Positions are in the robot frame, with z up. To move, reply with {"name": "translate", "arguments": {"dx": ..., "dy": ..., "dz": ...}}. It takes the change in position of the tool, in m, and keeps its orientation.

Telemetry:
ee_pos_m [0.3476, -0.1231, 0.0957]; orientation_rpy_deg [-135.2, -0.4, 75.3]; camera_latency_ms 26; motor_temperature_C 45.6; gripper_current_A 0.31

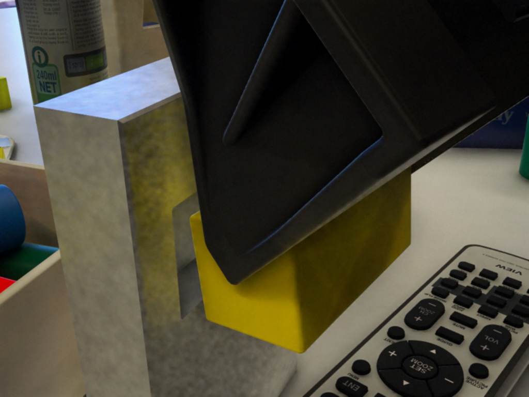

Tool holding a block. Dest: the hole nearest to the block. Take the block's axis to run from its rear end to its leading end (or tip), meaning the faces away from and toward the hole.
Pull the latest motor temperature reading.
45.6 C

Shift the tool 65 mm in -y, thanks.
{"name": "translate", "arguments": {"dx": 0.0000, "dy": -0.0650, "dz": 0.0000}}
